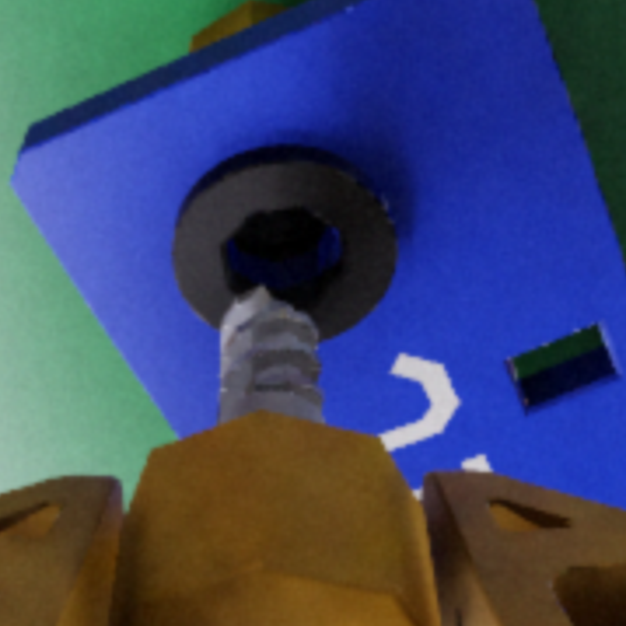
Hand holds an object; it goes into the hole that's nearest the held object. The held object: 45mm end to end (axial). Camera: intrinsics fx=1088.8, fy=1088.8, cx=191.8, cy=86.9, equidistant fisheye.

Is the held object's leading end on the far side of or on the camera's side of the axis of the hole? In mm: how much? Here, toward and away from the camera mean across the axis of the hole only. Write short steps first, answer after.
Leading end at (269, 319), hole at (284, 260)
Gap along the axis ≈ 2.6 mm
Pushed straight in, it lands at (269, 305)
Its miss has a component of 44.1 px away from the camera
Scale that way ≈ 7.62 px/mm
Offset = 44.1 / 7.62 = 5.8 mm
Final answer: far side, 5.8 mm
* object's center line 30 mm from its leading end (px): (271, 530)
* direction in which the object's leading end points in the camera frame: [0.05, -0.42, 0.91]
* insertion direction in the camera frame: [0.04, -0.42, 0.91]
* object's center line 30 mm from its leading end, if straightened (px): (275, 529)
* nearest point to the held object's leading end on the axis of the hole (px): (285, 274)
